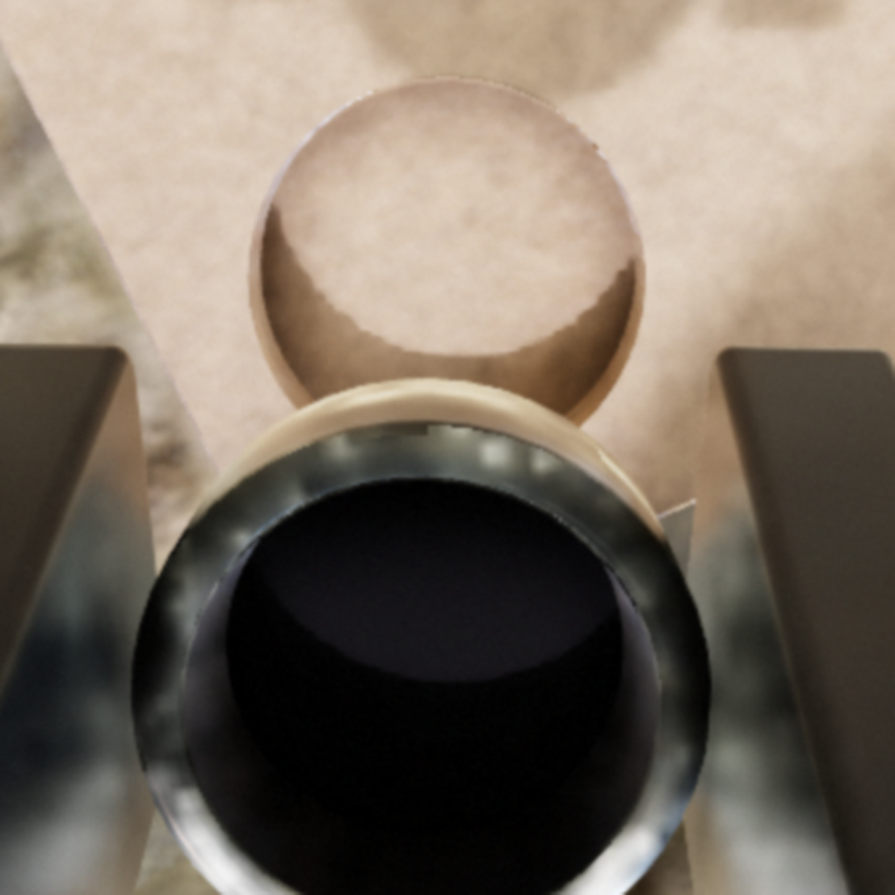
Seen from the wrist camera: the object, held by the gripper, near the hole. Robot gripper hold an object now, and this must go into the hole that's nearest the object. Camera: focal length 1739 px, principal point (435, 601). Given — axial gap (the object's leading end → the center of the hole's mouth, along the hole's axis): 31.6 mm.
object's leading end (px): (425, 631)
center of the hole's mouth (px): (446, 284)
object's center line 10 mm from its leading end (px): (420, 705)
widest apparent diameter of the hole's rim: 402 px
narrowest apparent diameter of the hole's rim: 396 px
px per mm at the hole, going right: 16.1
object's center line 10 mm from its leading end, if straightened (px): (419, 706)
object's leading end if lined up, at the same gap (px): (434, 369)
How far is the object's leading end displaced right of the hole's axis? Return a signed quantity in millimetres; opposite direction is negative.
-0.4
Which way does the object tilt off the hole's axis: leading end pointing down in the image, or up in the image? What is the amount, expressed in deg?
0°
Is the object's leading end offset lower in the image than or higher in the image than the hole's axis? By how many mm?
lower, 12.3 mm
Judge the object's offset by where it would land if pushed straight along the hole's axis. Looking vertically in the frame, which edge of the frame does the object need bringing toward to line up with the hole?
The top edge
